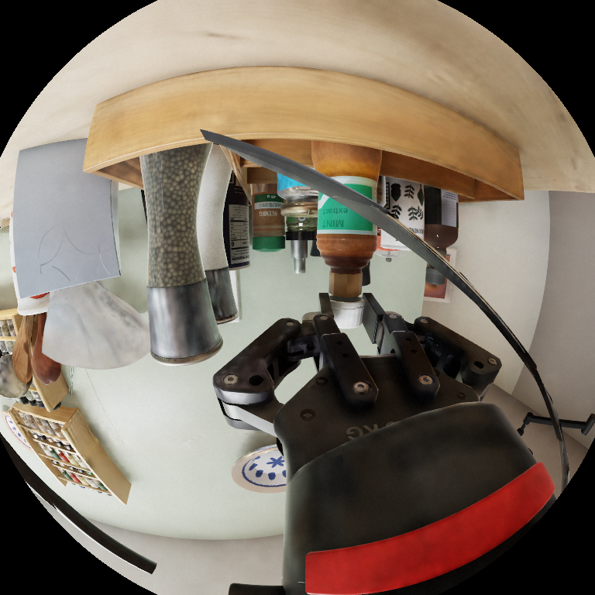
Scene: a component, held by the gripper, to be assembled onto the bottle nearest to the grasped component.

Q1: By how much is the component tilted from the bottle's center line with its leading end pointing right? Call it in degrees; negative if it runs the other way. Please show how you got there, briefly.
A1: Leading end at x=345, y=298
10 mm back along its center line: x=344, y=311
If it were straight, that would be at x=344, y=311
The difference has a component of 0.0 px left
At about 1.32 px/mm, that's 0.0 / 1.32 = 0.0 mm
Its rear end leans asin(0.0 / 10) = 0° that way
Answer: 0

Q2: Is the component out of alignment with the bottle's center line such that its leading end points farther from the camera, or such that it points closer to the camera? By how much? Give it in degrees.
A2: 4° farther

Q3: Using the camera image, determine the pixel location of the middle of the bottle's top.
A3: x=345, y=293

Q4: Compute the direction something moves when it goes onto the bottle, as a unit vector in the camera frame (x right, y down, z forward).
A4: [-0.01, -0.97, -0.26]

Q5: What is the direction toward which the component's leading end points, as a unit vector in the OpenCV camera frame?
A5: [0.01, -0.98, -0.20]

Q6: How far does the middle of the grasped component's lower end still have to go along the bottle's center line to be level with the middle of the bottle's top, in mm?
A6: 3.1 mm

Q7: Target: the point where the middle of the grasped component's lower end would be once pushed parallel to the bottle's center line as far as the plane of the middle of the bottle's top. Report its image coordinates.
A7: x=345, y=294

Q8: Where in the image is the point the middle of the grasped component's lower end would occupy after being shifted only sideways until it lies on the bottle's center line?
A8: x=345, y=297

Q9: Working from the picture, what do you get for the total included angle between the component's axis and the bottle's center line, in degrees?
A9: 4
